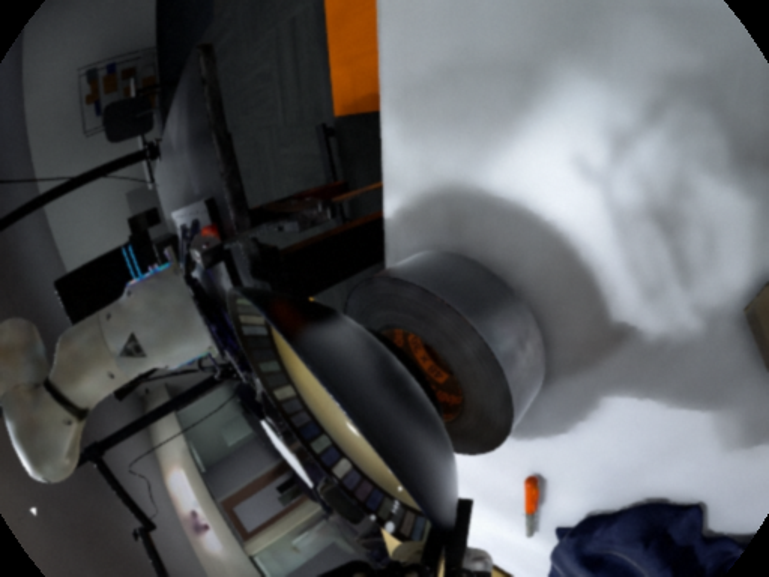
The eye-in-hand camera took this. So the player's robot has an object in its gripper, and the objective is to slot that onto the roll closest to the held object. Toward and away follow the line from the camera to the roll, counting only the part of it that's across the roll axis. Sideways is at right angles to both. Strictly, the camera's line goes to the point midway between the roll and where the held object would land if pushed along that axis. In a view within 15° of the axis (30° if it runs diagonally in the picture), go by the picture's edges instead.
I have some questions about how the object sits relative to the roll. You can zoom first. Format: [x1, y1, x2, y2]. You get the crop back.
[170, 170, 530, 530]
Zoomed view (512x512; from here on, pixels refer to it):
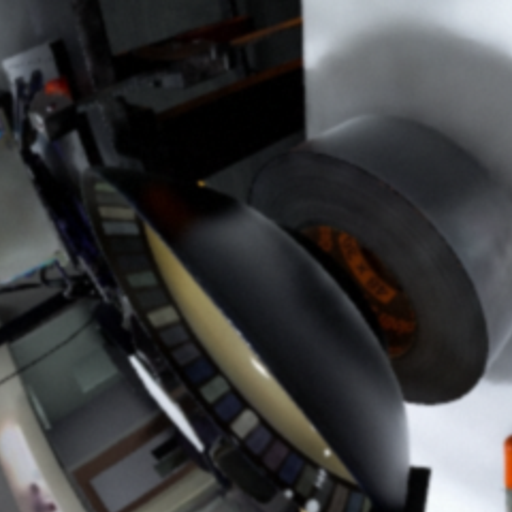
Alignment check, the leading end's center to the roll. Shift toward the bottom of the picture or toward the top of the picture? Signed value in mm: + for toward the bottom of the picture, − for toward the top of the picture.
7.8
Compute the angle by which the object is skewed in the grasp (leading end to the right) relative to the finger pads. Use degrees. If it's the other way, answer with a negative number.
30
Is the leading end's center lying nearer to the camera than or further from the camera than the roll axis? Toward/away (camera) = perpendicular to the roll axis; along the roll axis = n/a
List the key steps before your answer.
Leading end at [309, 306], roll at [348, 295]
Gap along the axis ≈ 15.7 mm
Pushed straight on, it lands at [332, 288]
Its miss has a component of 8.0 px further from the camera
Scale that way ≈ 1.03 px/mm
Offset = 8.0 / 1.03 = 7.8 mm
Final answer: Further
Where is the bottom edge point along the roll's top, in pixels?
[446, 405]
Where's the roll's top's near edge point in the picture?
[433, 224]
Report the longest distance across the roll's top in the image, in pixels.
306 px
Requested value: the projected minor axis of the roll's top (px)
166 px
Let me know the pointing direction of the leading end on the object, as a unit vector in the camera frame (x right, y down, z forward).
[0.71, -0.42, 0.56]
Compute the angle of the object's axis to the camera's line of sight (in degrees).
66°
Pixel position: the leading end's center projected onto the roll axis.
[326, 314]
